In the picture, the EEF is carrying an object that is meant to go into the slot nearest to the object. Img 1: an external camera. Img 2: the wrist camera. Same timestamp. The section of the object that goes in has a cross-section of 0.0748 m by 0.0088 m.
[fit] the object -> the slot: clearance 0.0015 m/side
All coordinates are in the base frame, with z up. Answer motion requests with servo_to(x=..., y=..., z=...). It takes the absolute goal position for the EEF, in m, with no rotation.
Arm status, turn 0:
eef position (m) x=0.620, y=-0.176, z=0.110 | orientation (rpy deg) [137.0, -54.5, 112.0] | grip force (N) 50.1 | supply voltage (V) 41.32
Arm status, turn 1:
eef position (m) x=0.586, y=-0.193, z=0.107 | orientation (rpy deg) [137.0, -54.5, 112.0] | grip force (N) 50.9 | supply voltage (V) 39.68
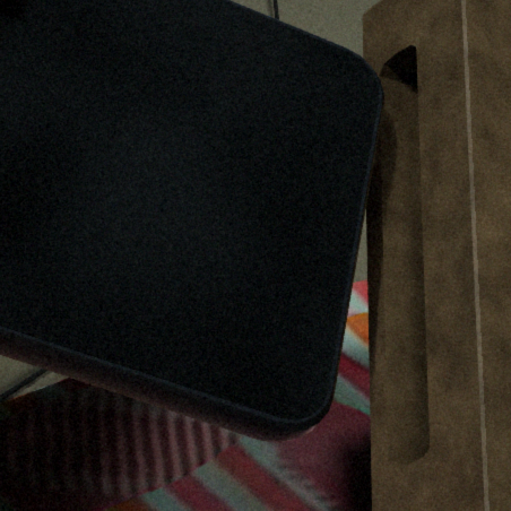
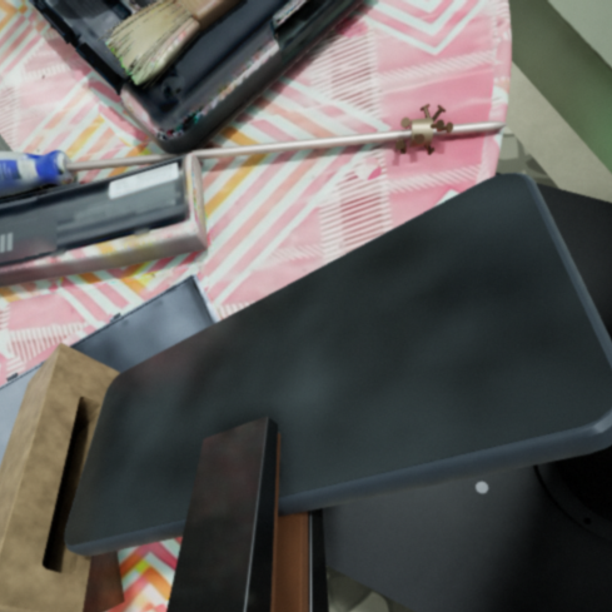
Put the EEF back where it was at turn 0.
servo_to(x=0.620, y=-0.176, z=0.110)
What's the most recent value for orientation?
[137.0, -54.5, 112.0]
